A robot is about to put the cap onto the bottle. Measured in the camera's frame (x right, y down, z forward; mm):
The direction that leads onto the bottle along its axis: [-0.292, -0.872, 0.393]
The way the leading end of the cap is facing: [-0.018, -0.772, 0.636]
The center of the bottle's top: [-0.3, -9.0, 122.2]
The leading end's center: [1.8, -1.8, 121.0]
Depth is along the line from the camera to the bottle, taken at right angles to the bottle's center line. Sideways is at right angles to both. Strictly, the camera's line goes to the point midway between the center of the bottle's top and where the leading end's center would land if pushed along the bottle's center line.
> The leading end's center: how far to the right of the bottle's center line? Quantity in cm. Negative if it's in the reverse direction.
-0.04
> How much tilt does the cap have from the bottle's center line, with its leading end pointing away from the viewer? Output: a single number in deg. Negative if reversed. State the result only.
18
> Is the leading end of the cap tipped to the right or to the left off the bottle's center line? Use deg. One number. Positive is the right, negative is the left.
13
